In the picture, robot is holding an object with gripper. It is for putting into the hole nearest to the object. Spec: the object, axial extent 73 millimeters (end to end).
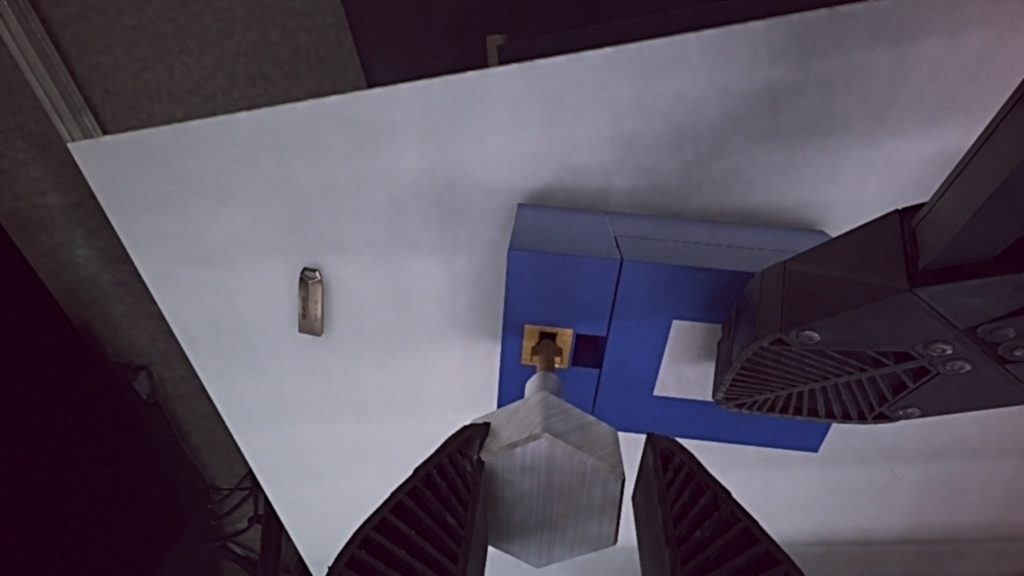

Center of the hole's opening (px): (546, 347)
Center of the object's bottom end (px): (547, 342)
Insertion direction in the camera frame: [0.08, -0.46, 0.88]
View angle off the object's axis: 30°
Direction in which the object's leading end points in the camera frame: [0.09, -0.40, 0.91]
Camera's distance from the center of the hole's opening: 17.7 cm
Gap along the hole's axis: 2.7 mm
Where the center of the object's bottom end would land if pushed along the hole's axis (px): (547, 338)
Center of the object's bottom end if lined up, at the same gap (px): (546, 351)

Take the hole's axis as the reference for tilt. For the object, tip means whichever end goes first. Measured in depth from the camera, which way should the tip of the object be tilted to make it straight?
Toward the camera

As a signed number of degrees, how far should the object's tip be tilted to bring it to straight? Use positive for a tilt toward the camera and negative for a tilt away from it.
+4°

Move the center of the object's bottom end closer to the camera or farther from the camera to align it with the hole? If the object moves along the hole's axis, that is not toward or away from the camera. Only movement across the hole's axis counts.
Farther
